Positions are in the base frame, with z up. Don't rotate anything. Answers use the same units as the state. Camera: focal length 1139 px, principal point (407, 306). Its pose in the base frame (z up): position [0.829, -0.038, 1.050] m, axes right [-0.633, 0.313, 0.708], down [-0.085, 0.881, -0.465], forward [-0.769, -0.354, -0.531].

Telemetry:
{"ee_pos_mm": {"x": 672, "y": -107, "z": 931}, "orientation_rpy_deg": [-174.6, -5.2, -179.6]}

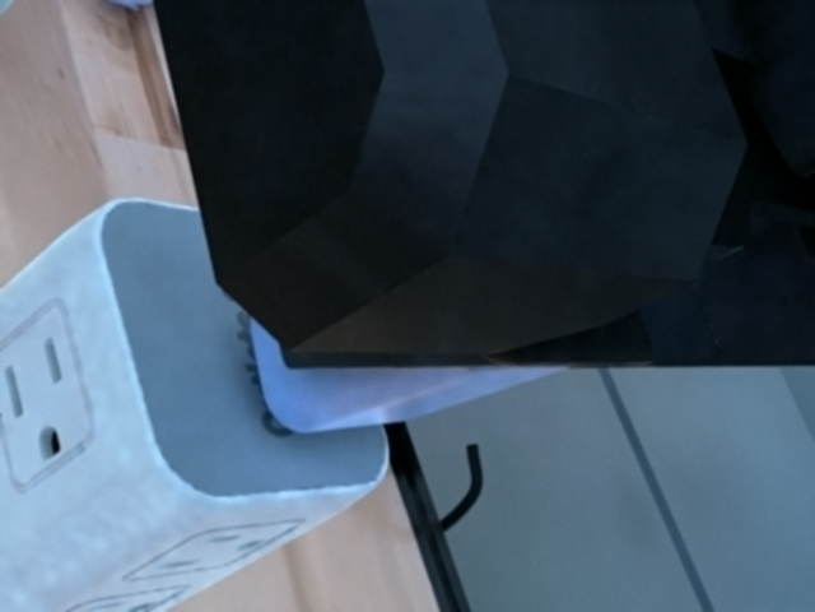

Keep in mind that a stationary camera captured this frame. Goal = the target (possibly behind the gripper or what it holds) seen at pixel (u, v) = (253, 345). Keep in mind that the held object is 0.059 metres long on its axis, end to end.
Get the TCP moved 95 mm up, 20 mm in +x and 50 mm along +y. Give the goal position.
{"x": 692, "y": -57, "z": 1026}
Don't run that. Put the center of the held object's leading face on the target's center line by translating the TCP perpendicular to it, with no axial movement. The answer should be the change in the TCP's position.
{"x": 15, "y": -5, "z": 0}
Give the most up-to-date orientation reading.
[-174.6, -5.2, -179.6]
